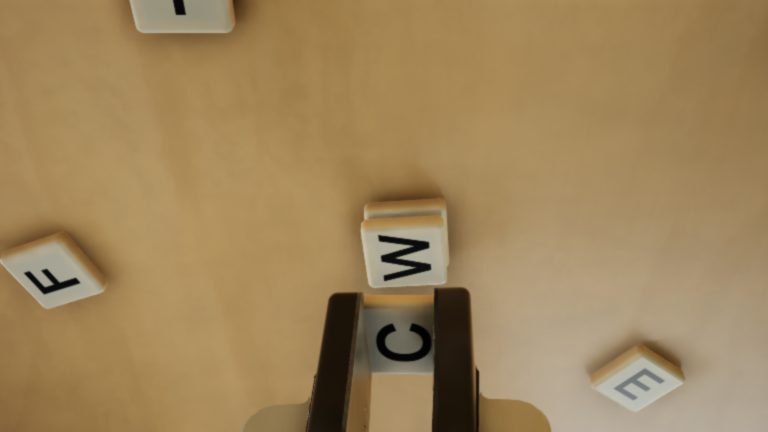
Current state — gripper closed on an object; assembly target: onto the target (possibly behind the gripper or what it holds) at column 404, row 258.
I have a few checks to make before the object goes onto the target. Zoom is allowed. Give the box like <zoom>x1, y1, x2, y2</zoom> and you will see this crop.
<zoom>270, 180, 490, 400</zoom>
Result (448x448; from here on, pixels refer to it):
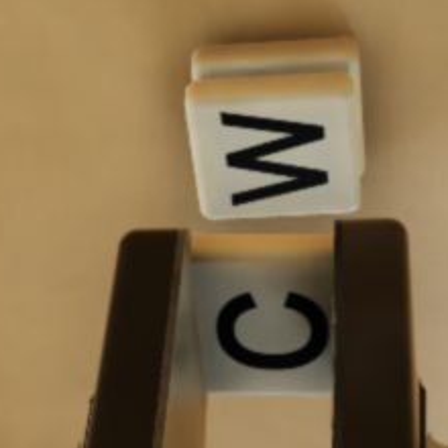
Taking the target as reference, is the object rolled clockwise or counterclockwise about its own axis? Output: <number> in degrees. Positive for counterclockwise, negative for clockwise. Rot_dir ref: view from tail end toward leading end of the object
-2
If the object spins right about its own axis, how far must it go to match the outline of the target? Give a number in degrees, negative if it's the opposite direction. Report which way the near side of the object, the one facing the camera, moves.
-2
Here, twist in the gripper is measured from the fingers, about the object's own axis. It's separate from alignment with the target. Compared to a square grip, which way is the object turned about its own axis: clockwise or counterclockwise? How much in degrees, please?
clockwise, 2°
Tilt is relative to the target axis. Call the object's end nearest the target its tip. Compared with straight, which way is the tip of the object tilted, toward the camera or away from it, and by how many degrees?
Away from the camera, 11°
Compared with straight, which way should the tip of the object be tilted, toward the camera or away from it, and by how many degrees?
Toward the camera, 11°
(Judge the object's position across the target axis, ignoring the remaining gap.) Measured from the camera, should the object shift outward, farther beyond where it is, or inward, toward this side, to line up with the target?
Inward
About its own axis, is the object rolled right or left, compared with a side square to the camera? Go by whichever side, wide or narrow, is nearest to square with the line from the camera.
left
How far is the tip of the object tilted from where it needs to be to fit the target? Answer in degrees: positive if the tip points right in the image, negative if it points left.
+2°
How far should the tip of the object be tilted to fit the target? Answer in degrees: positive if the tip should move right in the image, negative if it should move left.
-2°
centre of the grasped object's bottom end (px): (273, 303)
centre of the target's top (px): (274, 160)
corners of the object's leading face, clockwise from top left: (179, 229), (362, 229), (363, 374), (190, 373)
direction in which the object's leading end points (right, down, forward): [0.07, -0.47, 0.88]
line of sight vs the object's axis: 37°
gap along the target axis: 17.5 mm
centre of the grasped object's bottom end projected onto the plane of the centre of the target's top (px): (274, 189)
